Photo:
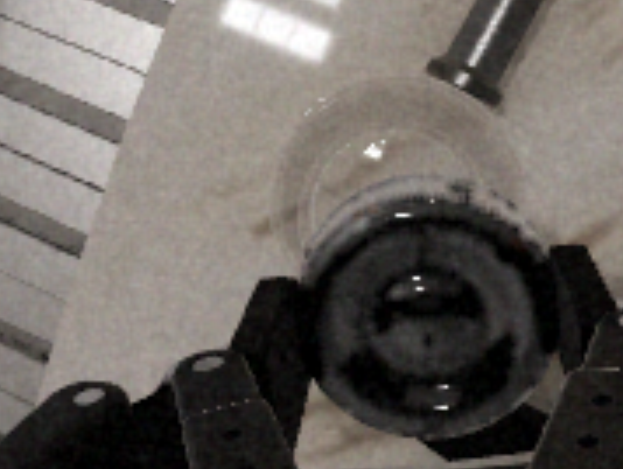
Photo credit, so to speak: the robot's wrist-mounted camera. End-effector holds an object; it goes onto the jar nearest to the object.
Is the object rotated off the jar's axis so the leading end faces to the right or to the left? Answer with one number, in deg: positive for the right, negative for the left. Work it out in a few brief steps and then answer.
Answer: Leading end at x=427, y=298
10 mm back along its center line: x=427, y=318
If it were straight, that would be at x=428, y=308
The difference has a component of 1.1 px to the left
At about 5.21 px/mm, that's 1.1 / 5.21 = 0.2 mm
Its tail end leans asin(0.2 / 10) = 1° that way, so its leading end points to the right
Final answer: 1
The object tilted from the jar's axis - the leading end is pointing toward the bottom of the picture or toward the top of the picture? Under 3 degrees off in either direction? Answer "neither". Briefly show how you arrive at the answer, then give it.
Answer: Leading end at x=427, y=298
10 mm back along its center line: x=427, y=318
If it were straight, that would be at x=428, y=308
The difference has a component of 10.1 px toward the bottom of the picture
At about 5.09 px/mm, that's 10.1 / 5.09 = 2.0 mm
Its tail end leans asin(2.0 / 10) = 12° that way, so its leading end points toward the top of the picture
Final answer: up
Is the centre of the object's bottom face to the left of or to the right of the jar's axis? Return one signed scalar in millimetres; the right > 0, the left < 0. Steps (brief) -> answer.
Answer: Leading end at x=427, y=298, jar at x=394, y=218
Gap along the axis ≈ 40.6 mm
Pushed straight on, it lands at x=425, y=266
Its miss has a component of 31.1 px to the right
Scale that way ≈ 4.05 px/mm
Offset = 31.1 / 4.05 = 7.7 mm
Final answer: 7.7
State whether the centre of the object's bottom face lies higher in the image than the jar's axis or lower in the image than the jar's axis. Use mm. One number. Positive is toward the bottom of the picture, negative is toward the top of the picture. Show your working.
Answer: Leading end at x=427, y=298, jar at x=394, y=218
Gap along the axis ≈ 40.6 mm
Pushed straight on, it lands at x=425, y=266
Its miss has a component of 48.2 px toward the bottom of the picture
Scale that way ≈ 4.02 px/mm
Offset = 48.2 / 4.02 = 12.0 mm
Final answer: 12.0
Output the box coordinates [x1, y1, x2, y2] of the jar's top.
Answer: [297, 121, 490, 313]
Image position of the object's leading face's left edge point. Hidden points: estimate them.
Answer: x=298, y=297
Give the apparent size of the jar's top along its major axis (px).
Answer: 194 px
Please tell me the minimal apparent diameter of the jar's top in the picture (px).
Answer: 188 px
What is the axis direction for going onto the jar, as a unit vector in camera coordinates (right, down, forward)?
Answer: [-0.01, -0.13, 0.99]
